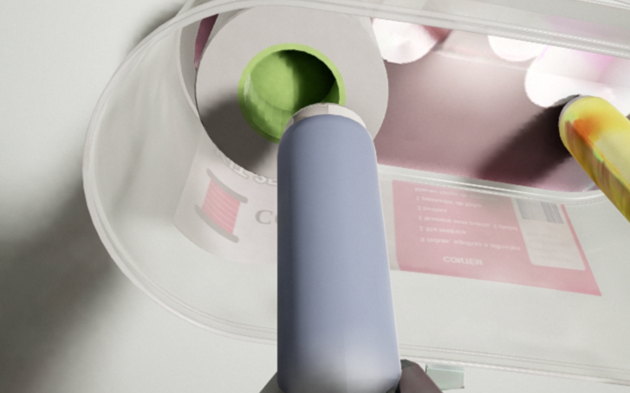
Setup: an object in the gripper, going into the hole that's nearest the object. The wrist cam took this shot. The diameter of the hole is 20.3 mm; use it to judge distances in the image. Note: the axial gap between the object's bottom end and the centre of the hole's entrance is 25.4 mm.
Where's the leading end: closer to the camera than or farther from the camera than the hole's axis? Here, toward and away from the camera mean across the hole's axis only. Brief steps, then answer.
Leading end at (325, 132), hole at (291, 96)
Gap along the axis ≈ 25.4 mm
Pushed straight in, it lands at (322, 83)
Its miss has a component of 13.2 px closer to the camera
Scale that way ≈ 4.53 px/mm
Offset = 13.2 / 4.53 = 2.9 mm
Answer: closer
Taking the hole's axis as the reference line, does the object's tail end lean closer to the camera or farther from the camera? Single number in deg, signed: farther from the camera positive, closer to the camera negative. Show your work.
If it were straight, the object would be seen about 24° from end-on
It's seen about 45° from end-on
Its tail end leans 45 - 24 = 21° farther from the camera, so its leading end points closer to the camera
Answer: 21
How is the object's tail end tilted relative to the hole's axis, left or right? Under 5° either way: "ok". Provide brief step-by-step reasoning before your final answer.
Leading end at (325, 132)
30 mm back along its center line: (337, 274)
If it were straight, that would be at (330, 219)
The difference has a component of 8.3 px right
At about 6.96 px/mm, that's 8.3 / 6.96 = 1.2 mm
Its tail end leans asin(1.2 / 30) = 2° that way, so its leading end points left
Answer: ok
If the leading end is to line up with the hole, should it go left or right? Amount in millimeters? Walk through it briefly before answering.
Leading end at (325, 132), hole at (291, 96)
Gap along the axis ≈ 25.4 mm
Pushed straight in, it lands at (322, 83)
Its miss has a component of 30.4 px right
Scale that way ≈ 4.78 px/mm
Offset = 30.4 / 4.78 = 6.4 mm
Answer: left, 6.4 mm
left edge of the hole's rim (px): (242, 96)
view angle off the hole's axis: 21°
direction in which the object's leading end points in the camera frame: [-0.06, -0.76, 0.65]
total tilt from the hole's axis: 21°
